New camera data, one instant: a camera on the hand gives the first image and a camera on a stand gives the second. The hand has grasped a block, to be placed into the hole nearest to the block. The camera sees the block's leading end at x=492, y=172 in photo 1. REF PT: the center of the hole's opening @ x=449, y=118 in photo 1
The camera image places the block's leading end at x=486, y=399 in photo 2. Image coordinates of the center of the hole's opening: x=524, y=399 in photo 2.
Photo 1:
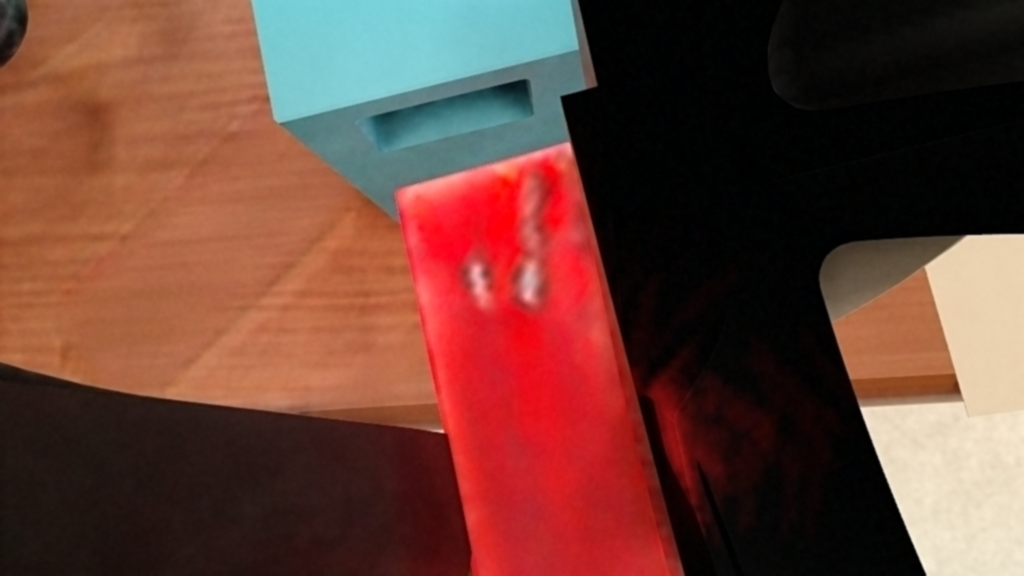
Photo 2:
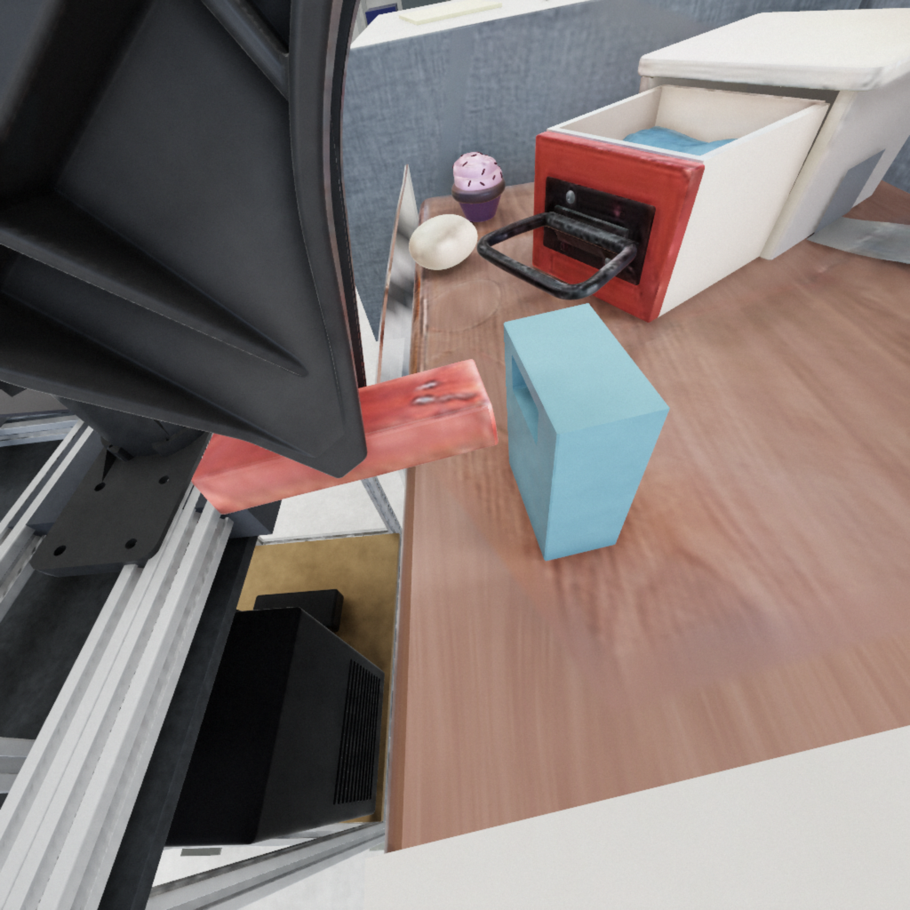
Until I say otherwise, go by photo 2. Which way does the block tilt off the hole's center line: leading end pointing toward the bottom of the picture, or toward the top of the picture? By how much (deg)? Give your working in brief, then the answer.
Leading end at x=486, y=399
50 mm back along its center line: x=330, y=439
If it were straight, that would be at x=327, y=436
The difference has a component of 3.8 px toward the bottom of the picture
At about 3.26 px/mm, that's 3.8 / 3.26 = 1.2 mm
Its rear end leans asin(1.2 / 50) = 1° that way, so its leading end points toward the top of the picture
So: 1° up

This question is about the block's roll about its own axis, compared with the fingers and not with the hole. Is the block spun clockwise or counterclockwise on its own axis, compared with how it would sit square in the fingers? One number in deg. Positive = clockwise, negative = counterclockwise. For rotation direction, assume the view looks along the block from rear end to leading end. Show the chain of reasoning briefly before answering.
Across its leading end, its midline runs from x=482, y=378 to x=490, y=419
Square in the fingers, that would run from x=482, y=378 to x=489, y=418
So it's rolled about 2° counterclockwise
So: -2

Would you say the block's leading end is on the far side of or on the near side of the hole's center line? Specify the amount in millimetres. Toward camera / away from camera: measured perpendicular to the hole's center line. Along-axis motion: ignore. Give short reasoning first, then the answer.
Photo 2: leading end at x=486, y=399, hole at x=524, y=399
Photo 1: leading end at x=492, y=172, hole at x=449, y=118
Let g be the gap along the axis, d the offset away from photo 2's camera, and s the offset downward in photo 2
s ≈ -2.6 mm
In photo 2 it looks 11.2 mm out along the axis: 0.98 g + 0.21 d = 11.2
In photo 1 it looks 4.6 mm across the axis (right is positive): -0.65 d + 0.76 s = 4.6
Solving: g = 13.6 mm, d = -10.1 mm
So: 10.1 mm to the near side

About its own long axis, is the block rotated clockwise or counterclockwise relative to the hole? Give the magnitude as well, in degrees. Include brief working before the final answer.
Across its leading end, its midline runs from x=482, y=378 to x=490, y=419
Matched to the hole, that would run from x=483, y=380 to x=489, y=416
So it's rolled about 9° counterclockwise
So: 9° counterclockwise

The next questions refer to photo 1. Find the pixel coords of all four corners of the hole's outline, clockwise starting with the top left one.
x=352, y=120, x=530, y=77, x=534, y=116, x=381, y=153

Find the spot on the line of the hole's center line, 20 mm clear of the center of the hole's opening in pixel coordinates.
x=474, y=231

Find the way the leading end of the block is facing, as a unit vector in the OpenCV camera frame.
[-0.21, -0.97, 0.07]

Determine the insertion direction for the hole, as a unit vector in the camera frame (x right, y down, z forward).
[-0.22, -0.97, 0.11]

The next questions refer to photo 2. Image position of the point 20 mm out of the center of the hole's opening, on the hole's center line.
x=466, y=412

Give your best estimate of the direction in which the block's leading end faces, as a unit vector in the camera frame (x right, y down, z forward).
[0.97, -0.25, -0.02]

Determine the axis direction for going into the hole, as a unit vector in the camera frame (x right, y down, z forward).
[0.97, -0.23, 0.02]

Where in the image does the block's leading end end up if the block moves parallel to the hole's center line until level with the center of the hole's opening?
x=529, y=389

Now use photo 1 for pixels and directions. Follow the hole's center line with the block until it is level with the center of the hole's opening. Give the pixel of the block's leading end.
x=473, y=89
